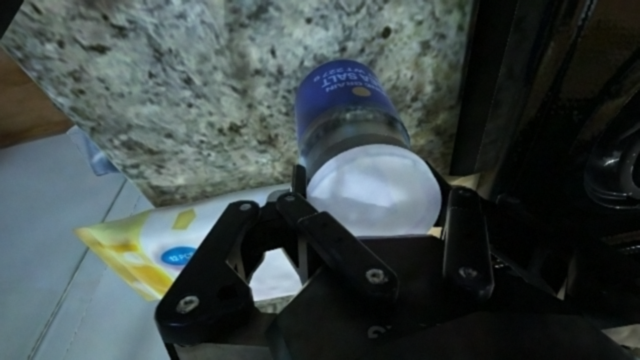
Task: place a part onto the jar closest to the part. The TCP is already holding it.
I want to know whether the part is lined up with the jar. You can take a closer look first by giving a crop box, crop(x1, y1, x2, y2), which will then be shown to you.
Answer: crop(260, 90, 460, 290)
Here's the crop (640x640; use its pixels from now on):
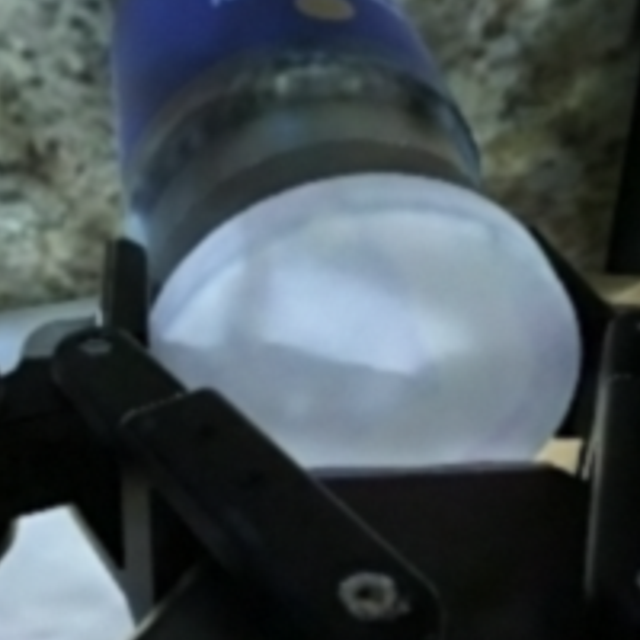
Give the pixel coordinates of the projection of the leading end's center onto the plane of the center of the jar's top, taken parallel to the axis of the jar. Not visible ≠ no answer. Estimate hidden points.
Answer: (326, 293)
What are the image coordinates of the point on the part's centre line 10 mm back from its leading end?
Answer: (360, 399)
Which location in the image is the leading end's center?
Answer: (347, 357)
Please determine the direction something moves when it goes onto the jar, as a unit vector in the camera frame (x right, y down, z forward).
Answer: [-0.12, -0.69, 0.72]
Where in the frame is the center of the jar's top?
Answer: (322, 282)
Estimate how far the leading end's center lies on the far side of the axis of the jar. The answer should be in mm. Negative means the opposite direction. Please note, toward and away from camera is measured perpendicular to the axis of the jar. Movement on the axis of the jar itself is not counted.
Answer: +2.9
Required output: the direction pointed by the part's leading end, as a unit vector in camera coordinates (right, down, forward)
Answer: [-0.05, -0.56, 0.82]
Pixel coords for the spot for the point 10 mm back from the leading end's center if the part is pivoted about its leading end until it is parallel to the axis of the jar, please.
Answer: (363, 407)
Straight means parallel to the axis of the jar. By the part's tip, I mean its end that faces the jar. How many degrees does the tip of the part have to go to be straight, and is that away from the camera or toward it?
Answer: 10°, toward the camera
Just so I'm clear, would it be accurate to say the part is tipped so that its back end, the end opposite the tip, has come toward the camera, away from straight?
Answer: Yes
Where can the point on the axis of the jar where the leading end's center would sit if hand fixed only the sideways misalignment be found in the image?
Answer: (342, 346)
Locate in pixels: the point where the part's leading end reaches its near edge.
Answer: (291, 183)
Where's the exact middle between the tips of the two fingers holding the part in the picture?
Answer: (312, 269)
